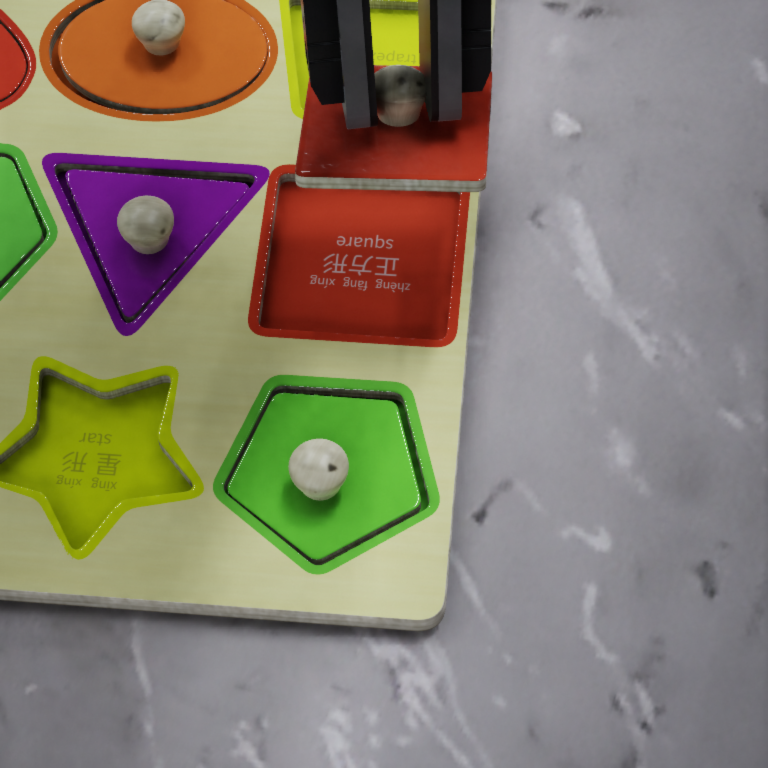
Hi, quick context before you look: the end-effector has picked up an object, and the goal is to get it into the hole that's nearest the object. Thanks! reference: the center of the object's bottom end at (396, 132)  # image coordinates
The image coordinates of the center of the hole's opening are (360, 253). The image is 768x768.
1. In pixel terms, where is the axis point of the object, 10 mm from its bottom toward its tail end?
(395, 96)
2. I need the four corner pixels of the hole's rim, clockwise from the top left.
(278, 171), (462, 182), (447, 340), (256, 327)
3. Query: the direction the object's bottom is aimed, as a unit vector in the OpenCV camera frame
[0.02, 0.72, 0.69]
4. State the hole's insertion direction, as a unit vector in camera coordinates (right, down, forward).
[0.03, 0.50, 0.87]
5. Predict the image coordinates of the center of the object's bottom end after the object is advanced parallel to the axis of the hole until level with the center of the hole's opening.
(400, 224)
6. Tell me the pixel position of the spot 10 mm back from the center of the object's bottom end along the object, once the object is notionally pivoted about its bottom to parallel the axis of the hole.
(395, 105)
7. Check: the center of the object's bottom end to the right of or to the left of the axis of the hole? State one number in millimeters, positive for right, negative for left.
10
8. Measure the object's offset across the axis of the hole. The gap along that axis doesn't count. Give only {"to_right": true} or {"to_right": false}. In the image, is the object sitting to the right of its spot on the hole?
{"to_right": true}
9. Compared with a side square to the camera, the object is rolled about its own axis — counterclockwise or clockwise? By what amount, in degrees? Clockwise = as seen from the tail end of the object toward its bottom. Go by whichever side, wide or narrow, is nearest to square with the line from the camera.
clockwise, 4.4°
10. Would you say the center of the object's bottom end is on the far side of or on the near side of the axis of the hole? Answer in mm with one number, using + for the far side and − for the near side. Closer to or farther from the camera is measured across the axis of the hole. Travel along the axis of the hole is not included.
8
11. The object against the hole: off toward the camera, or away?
away
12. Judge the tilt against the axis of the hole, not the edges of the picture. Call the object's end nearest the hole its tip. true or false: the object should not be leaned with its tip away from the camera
false
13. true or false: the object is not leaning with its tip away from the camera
true
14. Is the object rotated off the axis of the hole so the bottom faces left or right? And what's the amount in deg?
left, 1.2°
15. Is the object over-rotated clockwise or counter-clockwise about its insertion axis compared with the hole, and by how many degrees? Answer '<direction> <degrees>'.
counter-clockwise 2.1
